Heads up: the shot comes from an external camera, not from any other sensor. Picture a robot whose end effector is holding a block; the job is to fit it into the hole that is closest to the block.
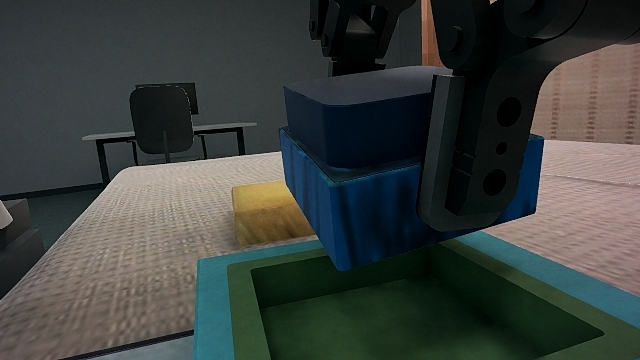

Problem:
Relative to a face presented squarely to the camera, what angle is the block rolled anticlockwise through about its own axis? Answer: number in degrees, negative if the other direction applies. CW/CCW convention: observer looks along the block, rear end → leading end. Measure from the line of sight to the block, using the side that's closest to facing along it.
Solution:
27

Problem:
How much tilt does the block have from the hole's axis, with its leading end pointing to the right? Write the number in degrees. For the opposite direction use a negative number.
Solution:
0

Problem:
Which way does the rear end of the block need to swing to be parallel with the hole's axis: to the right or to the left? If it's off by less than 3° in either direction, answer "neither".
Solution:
neither

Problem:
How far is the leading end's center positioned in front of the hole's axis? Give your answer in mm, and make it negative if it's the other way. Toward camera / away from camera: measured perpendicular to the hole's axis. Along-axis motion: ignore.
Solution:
-37.9

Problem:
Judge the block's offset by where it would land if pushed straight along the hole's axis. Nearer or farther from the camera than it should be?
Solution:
farther

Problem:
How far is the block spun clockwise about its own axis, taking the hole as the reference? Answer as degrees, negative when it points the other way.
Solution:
0

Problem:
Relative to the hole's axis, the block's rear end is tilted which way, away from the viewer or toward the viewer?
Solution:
toward

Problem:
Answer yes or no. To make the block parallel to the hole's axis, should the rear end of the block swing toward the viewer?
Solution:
no

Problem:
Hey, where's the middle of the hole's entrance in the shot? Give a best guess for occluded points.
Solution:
[388, 297]

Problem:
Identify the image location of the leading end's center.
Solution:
[392, 198]

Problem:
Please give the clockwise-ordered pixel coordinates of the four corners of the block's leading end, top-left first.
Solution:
[281, 185], [421, 156], [544, 217], [338, 273]

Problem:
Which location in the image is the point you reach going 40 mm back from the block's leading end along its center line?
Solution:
[388, 83]

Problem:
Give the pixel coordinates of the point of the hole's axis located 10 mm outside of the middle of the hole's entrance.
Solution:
[387, 262]

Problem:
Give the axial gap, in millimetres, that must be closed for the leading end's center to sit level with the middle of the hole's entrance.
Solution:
17.7 mm

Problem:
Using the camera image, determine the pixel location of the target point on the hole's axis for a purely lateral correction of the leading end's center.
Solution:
[386, 234]

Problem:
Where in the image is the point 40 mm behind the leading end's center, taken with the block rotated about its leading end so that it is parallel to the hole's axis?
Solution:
[387, 82]

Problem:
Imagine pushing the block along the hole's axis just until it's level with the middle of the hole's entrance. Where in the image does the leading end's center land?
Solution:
[393, 246]
